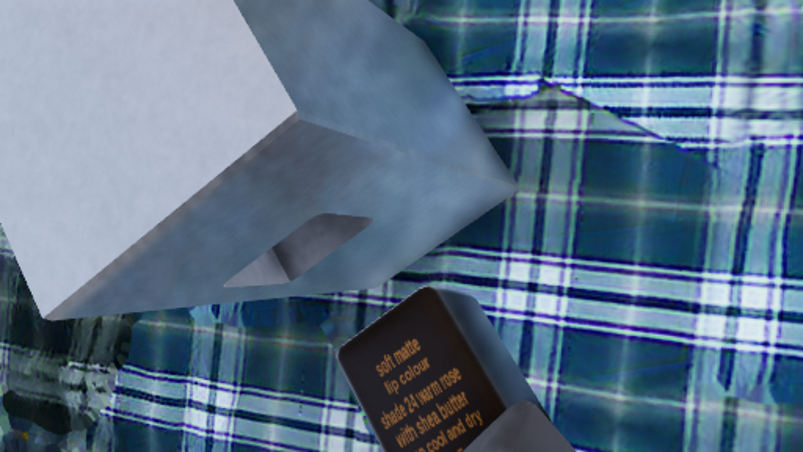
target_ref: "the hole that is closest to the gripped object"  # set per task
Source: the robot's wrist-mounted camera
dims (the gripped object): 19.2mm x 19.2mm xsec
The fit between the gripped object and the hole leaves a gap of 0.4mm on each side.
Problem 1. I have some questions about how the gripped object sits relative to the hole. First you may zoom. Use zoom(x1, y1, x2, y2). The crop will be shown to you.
zoom(130, 22, 560, 452)
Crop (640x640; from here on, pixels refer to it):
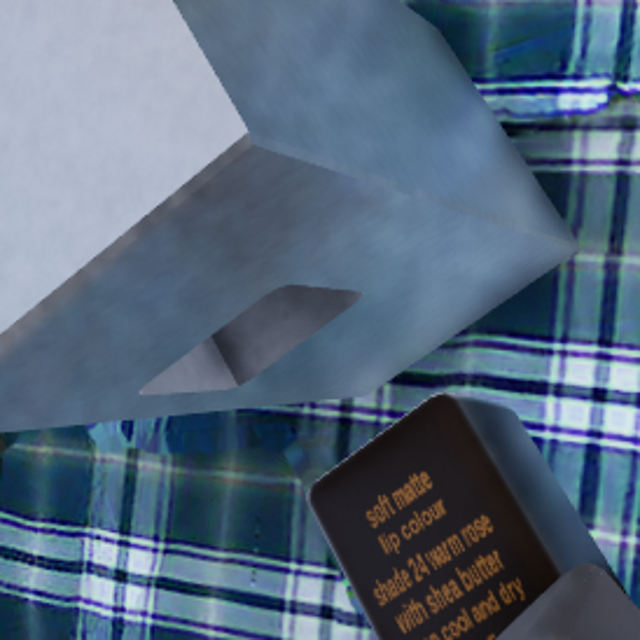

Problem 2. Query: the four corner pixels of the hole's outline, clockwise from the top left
(130,396), (280,283), (370,292), (237,388)

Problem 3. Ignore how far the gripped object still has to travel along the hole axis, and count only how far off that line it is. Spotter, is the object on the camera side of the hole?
No

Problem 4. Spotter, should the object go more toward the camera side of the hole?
Yes

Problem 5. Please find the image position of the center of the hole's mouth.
(256,341)

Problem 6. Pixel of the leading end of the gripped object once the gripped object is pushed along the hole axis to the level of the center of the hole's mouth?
(332,311)

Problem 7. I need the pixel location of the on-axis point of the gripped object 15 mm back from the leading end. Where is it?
(478,567)

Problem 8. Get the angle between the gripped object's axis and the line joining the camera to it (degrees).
73.7

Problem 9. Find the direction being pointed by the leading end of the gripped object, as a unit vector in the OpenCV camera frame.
[-0.47, -0.79, 0.38]

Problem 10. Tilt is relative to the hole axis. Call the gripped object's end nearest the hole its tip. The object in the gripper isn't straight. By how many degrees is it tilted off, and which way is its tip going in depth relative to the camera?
8.5°, tip away from the camera

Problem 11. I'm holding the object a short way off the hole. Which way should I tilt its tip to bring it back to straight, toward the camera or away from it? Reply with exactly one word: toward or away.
toward

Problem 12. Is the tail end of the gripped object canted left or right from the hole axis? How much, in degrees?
0.8° left

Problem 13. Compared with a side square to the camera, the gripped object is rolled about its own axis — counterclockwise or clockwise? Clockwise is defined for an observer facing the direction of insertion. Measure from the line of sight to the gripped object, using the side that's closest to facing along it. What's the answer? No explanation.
counterclockwise

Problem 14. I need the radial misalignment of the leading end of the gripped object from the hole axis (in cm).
1.0

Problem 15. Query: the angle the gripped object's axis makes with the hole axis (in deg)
8.6
